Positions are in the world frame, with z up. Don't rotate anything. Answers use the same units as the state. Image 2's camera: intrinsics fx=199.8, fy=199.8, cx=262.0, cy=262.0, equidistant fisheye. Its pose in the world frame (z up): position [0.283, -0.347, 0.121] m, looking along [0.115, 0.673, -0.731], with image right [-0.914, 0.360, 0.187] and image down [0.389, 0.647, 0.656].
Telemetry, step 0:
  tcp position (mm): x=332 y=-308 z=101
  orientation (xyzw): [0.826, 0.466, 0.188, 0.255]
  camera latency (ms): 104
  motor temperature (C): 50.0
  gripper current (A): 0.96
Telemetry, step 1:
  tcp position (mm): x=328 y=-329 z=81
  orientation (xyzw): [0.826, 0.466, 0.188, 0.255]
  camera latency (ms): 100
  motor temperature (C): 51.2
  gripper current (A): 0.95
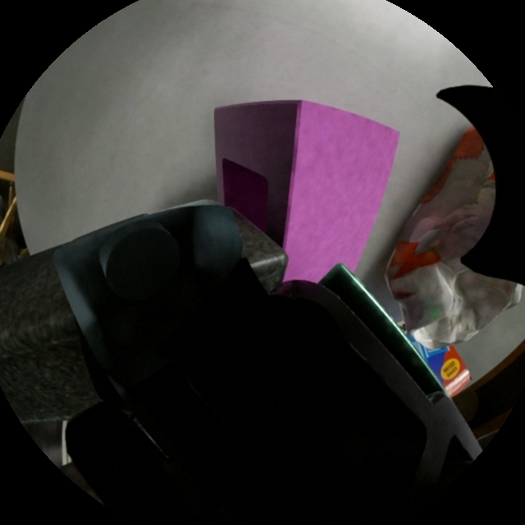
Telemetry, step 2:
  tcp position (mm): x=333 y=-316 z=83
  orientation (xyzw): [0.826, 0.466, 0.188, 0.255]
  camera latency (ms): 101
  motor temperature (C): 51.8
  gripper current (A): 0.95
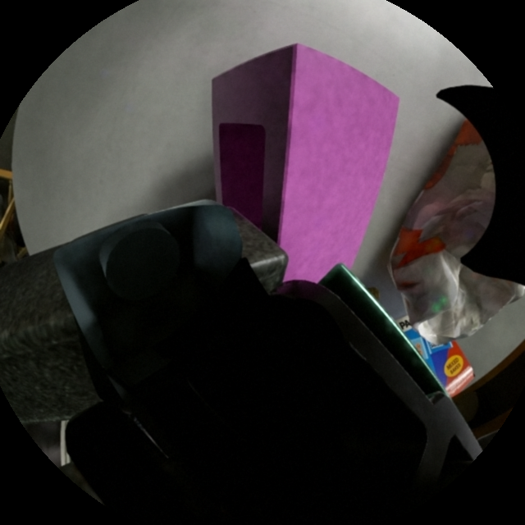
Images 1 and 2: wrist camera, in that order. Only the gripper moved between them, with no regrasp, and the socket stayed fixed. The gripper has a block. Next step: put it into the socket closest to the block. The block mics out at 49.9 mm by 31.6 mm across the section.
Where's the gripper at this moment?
x=333 y=-316 z=83
